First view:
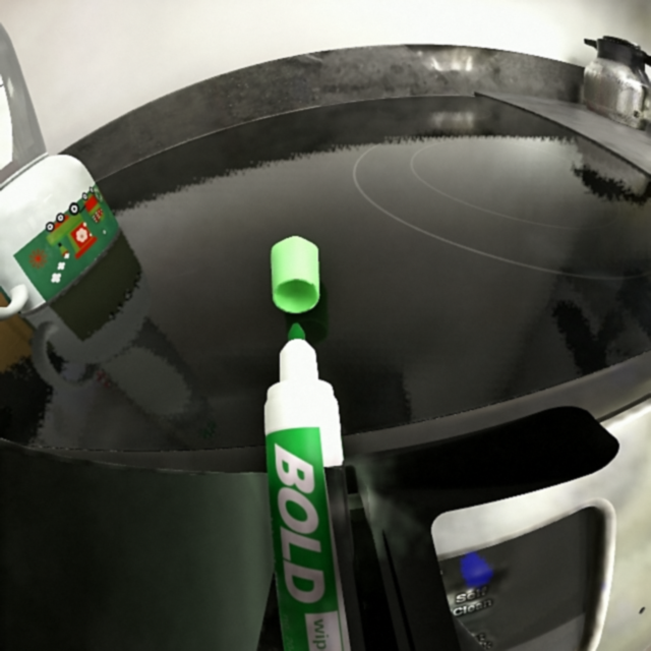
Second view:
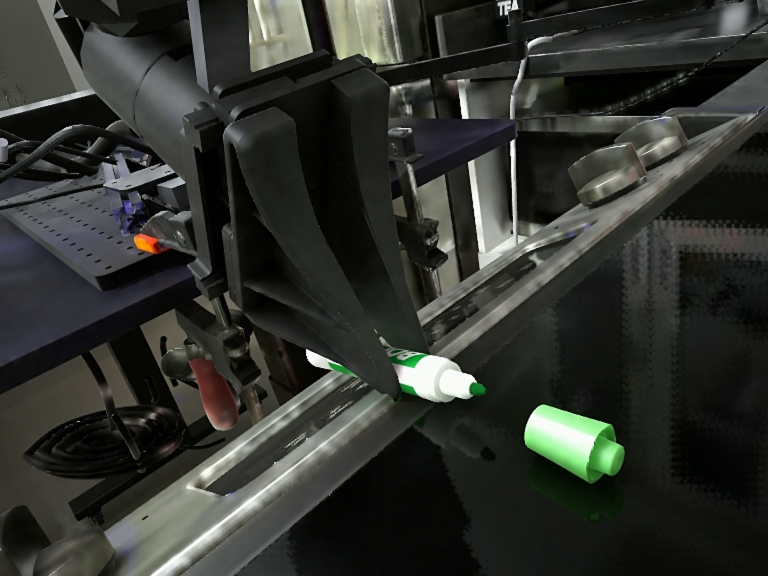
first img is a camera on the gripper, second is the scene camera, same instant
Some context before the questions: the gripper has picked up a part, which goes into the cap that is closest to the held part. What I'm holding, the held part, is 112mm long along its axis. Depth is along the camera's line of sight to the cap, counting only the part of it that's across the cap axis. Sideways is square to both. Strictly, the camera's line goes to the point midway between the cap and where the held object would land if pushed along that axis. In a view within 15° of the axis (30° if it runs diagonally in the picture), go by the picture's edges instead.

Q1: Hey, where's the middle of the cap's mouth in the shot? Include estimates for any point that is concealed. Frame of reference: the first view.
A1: [296, 296]
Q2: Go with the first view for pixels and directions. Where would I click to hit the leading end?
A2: [295, 324]
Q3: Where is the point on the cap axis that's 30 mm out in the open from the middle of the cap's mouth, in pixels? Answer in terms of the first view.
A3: [299, 371]
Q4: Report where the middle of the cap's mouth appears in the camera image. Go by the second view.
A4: [537, 426]
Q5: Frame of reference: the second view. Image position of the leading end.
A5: [485, 391]
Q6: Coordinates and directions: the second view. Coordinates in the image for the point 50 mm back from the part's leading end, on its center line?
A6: [397, 368]
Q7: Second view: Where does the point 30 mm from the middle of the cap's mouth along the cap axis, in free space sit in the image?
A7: [467, 396]
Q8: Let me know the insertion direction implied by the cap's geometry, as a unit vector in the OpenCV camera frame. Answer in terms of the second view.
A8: [0.68, 0.20, -0.70]
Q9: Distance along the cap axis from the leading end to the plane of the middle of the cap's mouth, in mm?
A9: 19.7 mm
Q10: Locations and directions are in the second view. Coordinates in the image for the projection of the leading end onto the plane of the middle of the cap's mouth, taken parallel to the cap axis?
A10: [533, 411]
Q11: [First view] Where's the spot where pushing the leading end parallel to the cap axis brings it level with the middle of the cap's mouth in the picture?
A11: [294, 279]
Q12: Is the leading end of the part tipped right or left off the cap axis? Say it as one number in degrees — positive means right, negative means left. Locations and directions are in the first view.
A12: -1
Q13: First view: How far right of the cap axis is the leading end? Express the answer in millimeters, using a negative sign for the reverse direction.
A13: -0.4
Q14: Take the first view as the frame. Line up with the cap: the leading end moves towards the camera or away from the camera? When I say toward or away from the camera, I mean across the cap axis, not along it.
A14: away
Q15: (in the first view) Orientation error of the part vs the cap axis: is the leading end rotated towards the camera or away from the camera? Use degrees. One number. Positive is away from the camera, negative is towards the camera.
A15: -11
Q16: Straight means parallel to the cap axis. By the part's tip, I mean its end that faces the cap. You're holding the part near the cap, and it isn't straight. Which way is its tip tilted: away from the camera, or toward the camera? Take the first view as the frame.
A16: toward
